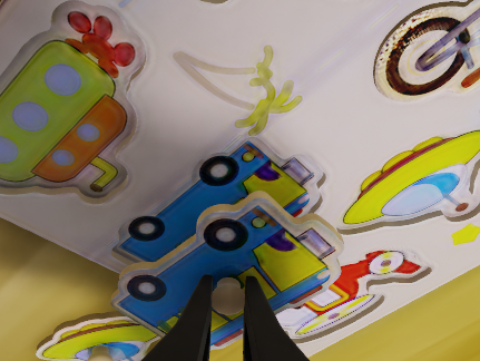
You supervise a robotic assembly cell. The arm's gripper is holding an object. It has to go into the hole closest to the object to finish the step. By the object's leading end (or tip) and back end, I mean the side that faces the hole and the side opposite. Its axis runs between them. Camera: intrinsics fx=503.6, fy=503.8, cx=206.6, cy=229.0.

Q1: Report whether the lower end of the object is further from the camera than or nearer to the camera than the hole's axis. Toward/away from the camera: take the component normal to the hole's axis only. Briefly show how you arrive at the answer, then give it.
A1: Leading end at [227, 275], hole at [221, 221]
Gap along the axis ≈ 23.5 mm
Pushed straight in, it lands at [217, 227]
Its miss has a component of 5.0 px further from the camera
Scale that way ≈ 1.86 px/mm
Offset = 5.0 / 1.86 = 2.7 mm
Answer: Further
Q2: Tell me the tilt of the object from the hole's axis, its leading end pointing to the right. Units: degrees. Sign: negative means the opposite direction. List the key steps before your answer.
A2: Leading end at [227, 275]
10 mm back along its center line: [226, 298]
If it were straight, that would be at [232, 299]
The difference has a component of 4.6 px to the left
At about 3.04 px/mm, that's 4.6 / 3.04 = 1.5 mm
Its back end leans asin(1.5 / 10) = 9° that way, so its leading end points to the right
Answer: 9
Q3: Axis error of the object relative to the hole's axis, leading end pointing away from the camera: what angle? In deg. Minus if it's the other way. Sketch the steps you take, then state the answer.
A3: Leading end at [227, 275]
10 mm back along its center line: [226, 298]
If it were straight, that would be at [232, 299]
The difference has a component of 2.0 px nearer to the camera
At about 1.79 px/mm, that's 2.0 / 1.79 = 1.1 mm
Its back end leans asin(1.1 / 10) = 6° that way, so its leading end points further from the camera
Answer: 6
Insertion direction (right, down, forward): [-0.13, -0.71, 0.69]
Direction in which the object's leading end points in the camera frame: [0.04, -0.65, 0.76]
